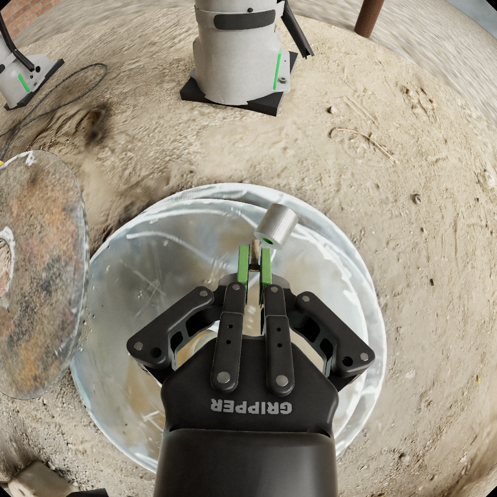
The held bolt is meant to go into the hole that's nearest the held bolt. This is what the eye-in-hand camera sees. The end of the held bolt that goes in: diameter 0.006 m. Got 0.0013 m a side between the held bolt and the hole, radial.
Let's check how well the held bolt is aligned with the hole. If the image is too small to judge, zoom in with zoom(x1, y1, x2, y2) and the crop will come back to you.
zoom(180, 200, 280, 300)
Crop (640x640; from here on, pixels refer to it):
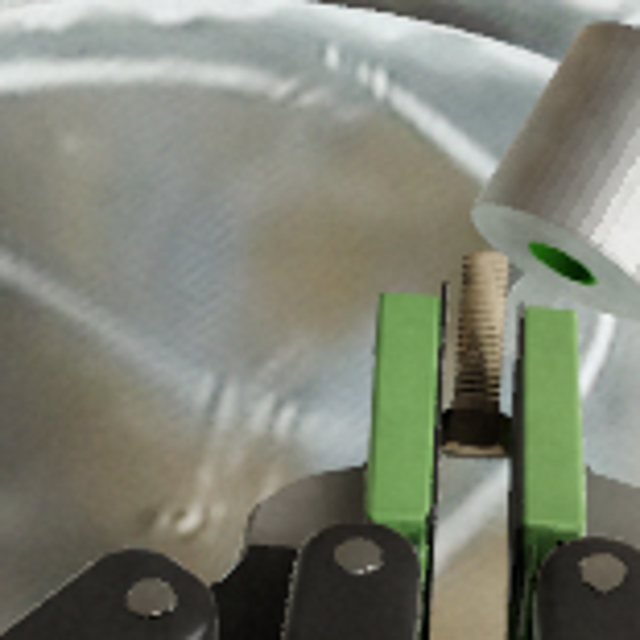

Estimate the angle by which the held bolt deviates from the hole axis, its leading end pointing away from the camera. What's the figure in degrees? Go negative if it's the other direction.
3

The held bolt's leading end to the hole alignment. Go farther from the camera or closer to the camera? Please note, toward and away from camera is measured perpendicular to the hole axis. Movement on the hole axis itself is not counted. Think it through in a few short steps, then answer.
Leading end at (487, 256), hole at (562, 263)
Gap along the axis ≈ 2.9 mm
Pushed straight in, it lands at (498, 236)
Its miss has a component of 8.9 px farther from the camera
Scale that way ≈ 2.2 px/mm
Offset = 8.9 / 2.2 = 4.0 mm
Final answer: closer

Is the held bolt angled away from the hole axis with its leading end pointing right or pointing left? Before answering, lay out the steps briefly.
Leading end at (487, 256)
20 mm back along its center line: (475, 413)
If it were straight, that would be at (405, 391)
The difference has a component of 71.0 px right
At about 8.2 px/mm, that's 71.0 / 8.2 = 8.7 mm
Its back end leans asin(8.7 / 20) = 26° that way, so its leading end points left
Final answer: left

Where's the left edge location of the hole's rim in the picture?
(532, 245)

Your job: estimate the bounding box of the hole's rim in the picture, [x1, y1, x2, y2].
[531, 244, 592, 283]

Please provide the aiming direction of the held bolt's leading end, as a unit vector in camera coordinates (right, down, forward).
[0.08, -0.97, 0.24]
